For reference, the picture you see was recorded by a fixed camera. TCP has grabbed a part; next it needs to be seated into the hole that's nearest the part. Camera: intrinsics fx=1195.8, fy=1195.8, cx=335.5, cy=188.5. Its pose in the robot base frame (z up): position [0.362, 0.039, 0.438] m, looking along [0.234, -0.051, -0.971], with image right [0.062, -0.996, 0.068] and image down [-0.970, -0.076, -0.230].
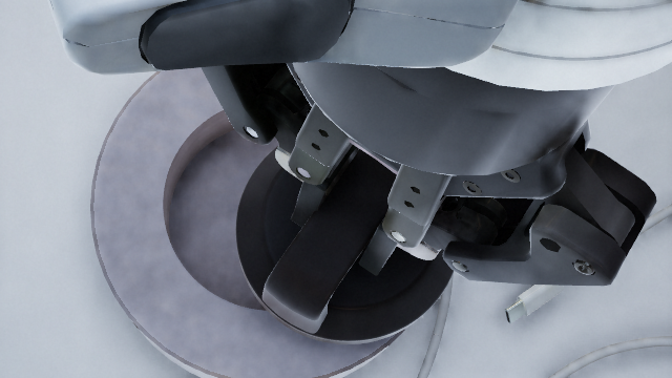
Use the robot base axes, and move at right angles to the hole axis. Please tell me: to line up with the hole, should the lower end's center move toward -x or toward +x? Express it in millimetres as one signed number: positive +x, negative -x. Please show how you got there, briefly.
Move to the right ≈ -25.6 mm, along [0.06, -1.00, 0.00]
Move toward the bottom of the picture ≈ -12.3 mm, along [-1.00, -0.06, 0.00]
x: -25.6 × 0.06 + -12.3 × -1.0 = 10.8 mm
Answer: 10.8
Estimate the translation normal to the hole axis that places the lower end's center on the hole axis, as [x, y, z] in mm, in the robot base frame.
[10.7, 26.3, 0.0]
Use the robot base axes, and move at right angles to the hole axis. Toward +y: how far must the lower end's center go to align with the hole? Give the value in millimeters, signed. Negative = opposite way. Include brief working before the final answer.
Move to the right ≈ -25.6 mm, along [0.06, -1.00, 0.00]
Move toward the bottom of the picture ≈ -12.3 mm, along [-1.00, -0.06, 0.00]
y: -25.6 × -1.0 + -12.3 × -0.06 = 26.3 mm
Answer: 26.3
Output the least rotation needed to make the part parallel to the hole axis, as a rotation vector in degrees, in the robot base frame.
[1, 1, 0]
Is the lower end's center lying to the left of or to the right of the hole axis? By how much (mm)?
Right, 25.6 mm
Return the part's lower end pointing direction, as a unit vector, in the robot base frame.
[0.02, -0.01, -1.00]
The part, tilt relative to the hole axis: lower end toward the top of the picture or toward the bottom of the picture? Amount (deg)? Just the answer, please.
Up, 1°
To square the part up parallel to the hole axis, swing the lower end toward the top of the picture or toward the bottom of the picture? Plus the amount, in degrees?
Down, 1°
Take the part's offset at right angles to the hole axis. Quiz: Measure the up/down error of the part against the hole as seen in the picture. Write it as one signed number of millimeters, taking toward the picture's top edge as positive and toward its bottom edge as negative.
-12.3 mm
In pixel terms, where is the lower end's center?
(347, 235)
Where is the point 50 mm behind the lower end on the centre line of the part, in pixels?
(358, 206)
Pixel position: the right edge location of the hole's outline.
(384, 203)
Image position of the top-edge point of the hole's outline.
(275, 96)
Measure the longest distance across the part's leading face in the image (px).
220 px
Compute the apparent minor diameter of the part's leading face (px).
212 px
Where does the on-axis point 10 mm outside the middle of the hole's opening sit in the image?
(274, 195)
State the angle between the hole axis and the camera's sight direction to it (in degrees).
13°
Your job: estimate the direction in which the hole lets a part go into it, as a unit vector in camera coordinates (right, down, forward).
[-0.07, 0.23, 0.97]
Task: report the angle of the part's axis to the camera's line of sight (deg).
11°
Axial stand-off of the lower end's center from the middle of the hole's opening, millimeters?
Can't tell exactly from nearly end-on: probably 0 to 15 mm. A side view would help.
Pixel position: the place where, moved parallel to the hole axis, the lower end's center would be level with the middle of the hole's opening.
(346, 237)
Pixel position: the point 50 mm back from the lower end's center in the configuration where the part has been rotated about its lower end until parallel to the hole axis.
(359, 204)
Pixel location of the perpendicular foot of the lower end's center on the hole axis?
(274, 200)
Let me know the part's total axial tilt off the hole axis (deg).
1°
